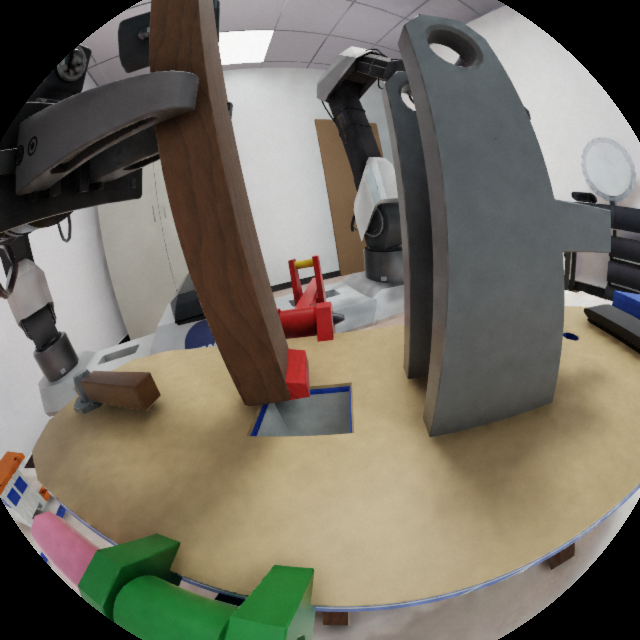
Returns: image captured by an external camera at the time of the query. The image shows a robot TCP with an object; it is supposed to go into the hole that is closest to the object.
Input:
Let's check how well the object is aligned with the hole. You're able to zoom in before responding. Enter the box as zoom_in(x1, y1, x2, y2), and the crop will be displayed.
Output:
zoom_in(120, 230, 460, 570)
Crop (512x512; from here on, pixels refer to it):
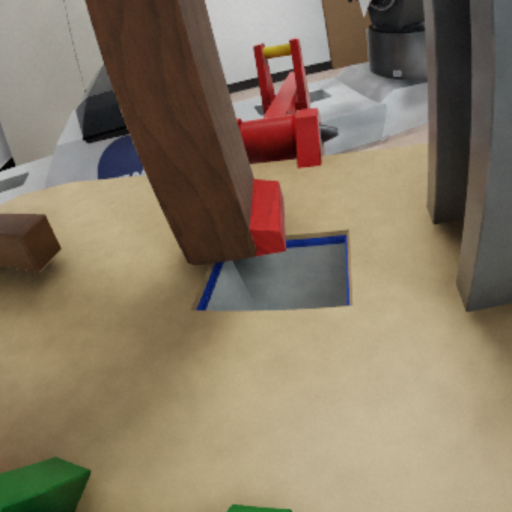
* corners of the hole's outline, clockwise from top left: (221, 240), (347, 230), (351, 304), (192, 309)
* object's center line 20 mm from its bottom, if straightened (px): (220, 155)
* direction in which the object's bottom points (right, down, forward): [0.19, 0.88, 0.43]
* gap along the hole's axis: 3.1 mm
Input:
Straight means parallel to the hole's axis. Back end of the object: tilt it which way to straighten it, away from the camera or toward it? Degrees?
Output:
Away from the camera, 4.8°
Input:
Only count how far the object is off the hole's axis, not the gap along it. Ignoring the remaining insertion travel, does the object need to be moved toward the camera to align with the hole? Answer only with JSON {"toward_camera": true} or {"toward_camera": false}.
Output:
{"toward_camera": true}
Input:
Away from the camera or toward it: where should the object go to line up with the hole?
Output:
Toward it
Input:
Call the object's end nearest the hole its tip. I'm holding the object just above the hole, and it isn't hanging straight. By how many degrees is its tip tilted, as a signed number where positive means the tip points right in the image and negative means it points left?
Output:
3.4°
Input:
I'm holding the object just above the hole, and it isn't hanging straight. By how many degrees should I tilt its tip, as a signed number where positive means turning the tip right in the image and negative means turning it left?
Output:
-3.4°
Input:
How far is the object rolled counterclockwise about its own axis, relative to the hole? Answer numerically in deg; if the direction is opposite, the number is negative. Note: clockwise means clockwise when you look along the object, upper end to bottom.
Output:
7.2
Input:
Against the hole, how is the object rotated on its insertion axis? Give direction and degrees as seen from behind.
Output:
Anticlockwise 7.2°
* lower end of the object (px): (240, 231)
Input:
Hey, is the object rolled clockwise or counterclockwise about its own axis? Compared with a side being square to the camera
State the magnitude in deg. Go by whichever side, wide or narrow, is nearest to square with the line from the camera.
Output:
16.4° clockwise
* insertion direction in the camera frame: [0.16, 0.93, 0.34]
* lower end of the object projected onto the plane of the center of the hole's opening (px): (243, 241)
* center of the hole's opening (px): (275, 269)
